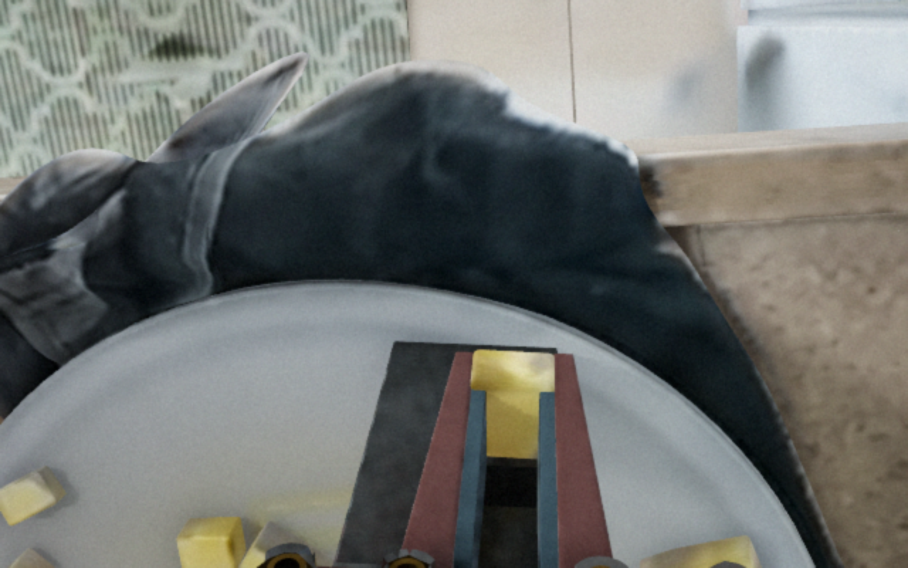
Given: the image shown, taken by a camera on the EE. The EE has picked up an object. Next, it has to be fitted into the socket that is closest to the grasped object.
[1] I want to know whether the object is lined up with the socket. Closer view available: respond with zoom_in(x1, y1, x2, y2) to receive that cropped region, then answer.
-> zoom_in(370, 320, 600, 550)
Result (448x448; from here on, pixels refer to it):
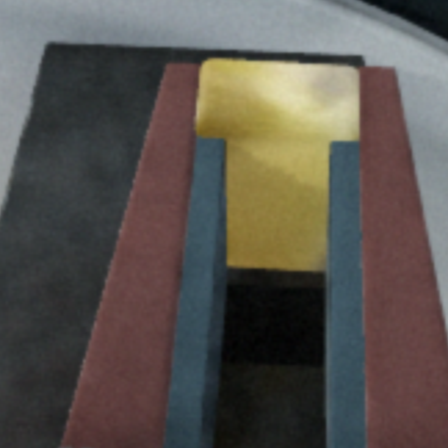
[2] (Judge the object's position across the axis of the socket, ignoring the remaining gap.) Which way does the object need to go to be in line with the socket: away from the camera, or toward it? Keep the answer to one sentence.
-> It needs to go toward the camera.
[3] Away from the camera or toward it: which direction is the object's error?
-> Away from the camera.
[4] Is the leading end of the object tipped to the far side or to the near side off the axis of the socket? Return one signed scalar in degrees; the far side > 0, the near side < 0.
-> 14
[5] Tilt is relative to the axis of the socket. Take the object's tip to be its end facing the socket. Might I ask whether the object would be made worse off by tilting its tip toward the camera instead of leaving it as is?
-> No
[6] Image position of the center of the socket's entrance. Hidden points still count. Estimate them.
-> (266, 323)
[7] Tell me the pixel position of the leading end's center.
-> (272, 233)
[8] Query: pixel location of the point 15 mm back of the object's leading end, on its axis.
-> (277, 127)
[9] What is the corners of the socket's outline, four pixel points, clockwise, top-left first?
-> (168, 281), (360, 289), (373, 369), (163, 359)
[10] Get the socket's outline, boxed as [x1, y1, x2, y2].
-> [163, 281, 373, 369]
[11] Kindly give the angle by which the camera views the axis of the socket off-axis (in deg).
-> 61°
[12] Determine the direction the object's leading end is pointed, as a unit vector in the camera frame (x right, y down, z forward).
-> [-0.01, 0.86, 0.51]
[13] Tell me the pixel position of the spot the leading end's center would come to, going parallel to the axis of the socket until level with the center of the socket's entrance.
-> (269, 283)
